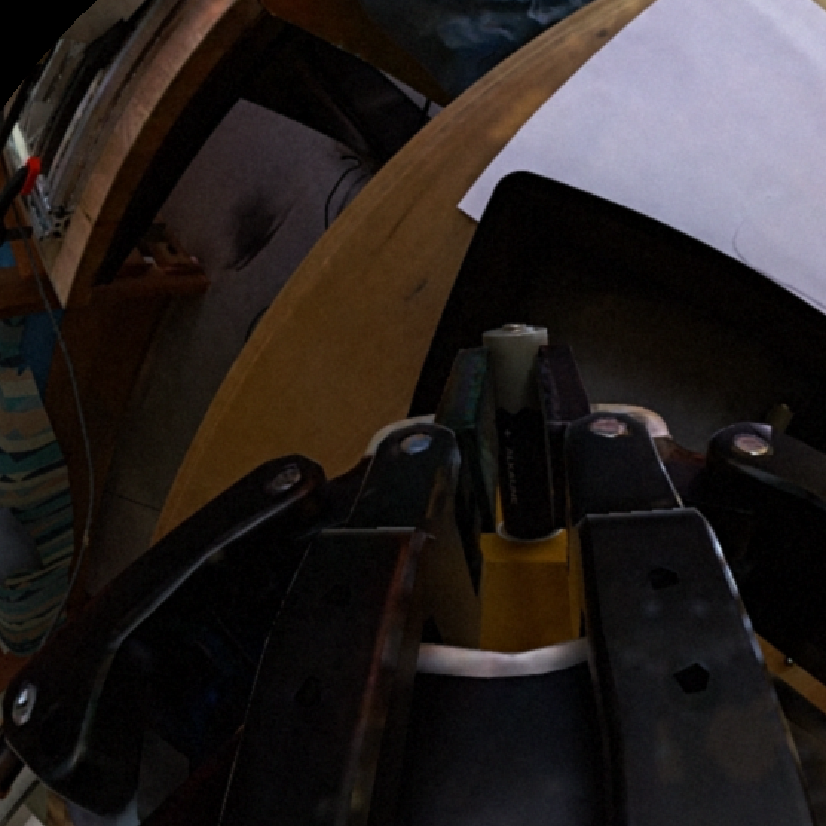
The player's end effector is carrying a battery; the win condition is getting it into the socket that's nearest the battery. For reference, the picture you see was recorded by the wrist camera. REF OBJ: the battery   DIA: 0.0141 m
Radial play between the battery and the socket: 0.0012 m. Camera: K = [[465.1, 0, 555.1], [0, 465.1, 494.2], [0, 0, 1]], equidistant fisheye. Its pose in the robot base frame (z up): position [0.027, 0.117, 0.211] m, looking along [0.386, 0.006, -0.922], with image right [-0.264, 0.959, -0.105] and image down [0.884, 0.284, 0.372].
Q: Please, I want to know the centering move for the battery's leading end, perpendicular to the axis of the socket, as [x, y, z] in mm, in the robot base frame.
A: [0.3, -0.9, -4.8]
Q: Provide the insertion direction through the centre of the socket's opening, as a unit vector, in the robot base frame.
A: [0.95, 0.32, 0.00]
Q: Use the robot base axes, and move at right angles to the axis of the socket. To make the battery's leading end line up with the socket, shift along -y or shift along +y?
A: -y
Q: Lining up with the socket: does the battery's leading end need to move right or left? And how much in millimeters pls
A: Left, 0.1 mm
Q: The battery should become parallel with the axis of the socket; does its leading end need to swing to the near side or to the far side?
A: Near side
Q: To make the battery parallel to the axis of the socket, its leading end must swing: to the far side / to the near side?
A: Near side
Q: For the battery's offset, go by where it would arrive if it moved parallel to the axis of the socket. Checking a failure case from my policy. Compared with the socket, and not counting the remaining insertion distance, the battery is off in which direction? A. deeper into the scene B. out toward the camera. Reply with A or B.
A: B
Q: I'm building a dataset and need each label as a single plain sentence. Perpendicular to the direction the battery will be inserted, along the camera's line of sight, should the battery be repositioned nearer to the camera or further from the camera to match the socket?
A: It should be repositioned further from the camera.
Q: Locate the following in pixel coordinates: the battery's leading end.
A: x=530, y=525
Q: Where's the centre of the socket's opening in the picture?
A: x=530, y=526
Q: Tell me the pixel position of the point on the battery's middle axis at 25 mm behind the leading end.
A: x=522, y=433
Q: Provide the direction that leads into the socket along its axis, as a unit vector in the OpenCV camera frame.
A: [0.05, 0.93, 0.37]
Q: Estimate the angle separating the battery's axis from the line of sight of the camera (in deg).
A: 60°
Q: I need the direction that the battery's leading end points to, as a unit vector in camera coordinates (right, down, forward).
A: [0.05, 0.89, 0.45]
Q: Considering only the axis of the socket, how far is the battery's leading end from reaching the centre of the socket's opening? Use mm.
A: 2.6 mm
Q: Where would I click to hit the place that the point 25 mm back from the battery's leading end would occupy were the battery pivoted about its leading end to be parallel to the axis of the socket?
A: x=523, y=430
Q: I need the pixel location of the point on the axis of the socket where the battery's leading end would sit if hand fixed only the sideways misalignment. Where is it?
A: x=529, y=517
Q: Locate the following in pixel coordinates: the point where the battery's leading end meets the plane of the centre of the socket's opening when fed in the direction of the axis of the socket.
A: x=531, y=534
